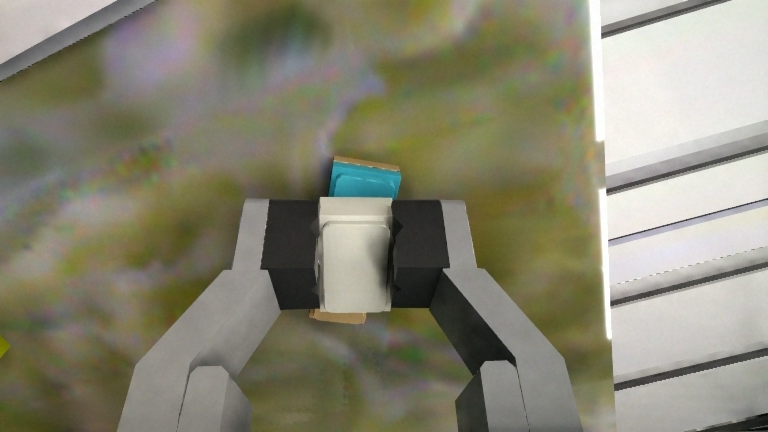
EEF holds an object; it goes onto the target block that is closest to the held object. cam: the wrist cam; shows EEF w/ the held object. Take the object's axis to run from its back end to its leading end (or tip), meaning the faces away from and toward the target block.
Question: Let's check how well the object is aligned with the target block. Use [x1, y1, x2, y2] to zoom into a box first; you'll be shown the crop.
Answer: [250, 130, 480, 360]
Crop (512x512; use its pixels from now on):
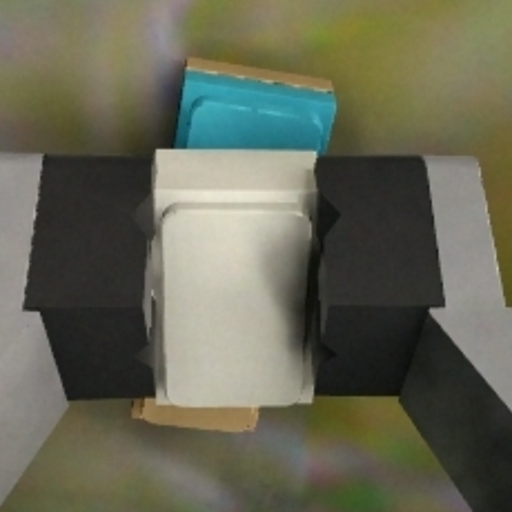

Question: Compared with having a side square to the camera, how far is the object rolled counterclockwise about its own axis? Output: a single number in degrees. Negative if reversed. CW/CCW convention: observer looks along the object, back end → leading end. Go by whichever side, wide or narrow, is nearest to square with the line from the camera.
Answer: -1

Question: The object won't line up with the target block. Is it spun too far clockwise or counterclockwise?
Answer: It's spun 9° too far counterclockwise.

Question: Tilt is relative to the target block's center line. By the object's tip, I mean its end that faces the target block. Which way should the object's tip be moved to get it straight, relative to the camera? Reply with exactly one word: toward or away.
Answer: toward

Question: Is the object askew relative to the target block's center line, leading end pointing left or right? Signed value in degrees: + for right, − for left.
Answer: 0

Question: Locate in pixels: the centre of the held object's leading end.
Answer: (234, 254)

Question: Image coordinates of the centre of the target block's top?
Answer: (235, 234)

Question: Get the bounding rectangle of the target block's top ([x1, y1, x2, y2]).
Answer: [152, 98, 327, 352]

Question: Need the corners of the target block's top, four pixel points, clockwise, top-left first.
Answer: (191, 98), (327, 119), (273, 352), (152, 338)

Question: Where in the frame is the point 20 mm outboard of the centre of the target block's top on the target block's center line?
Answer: (236, 350)

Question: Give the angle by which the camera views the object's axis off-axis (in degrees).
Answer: 29

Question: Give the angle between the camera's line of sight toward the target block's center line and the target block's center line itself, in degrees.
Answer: 31

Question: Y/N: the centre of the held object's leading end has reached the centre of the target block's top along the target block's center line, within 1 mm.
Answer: No

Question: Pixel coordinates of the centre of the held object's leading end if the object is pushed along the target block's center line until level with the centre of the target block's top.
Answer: (234, 235)
